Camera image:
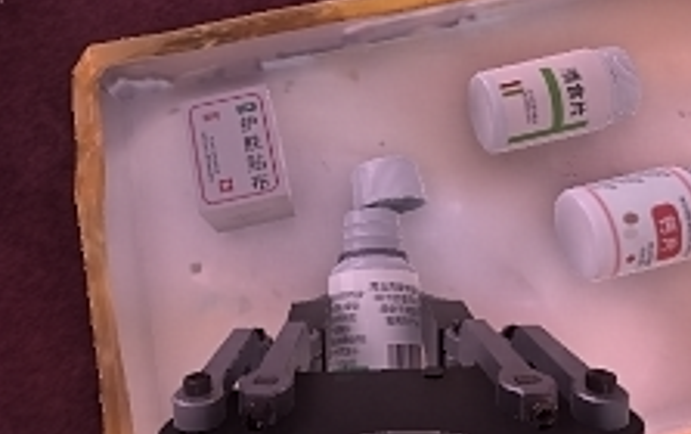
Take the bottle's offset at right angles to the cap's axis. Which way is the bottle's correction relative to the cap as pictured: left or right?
Right
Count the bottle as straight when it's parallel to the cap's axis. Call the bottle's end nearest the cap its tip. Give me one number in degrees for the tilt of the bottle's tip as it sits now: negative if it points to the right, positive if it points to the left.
-6.6°
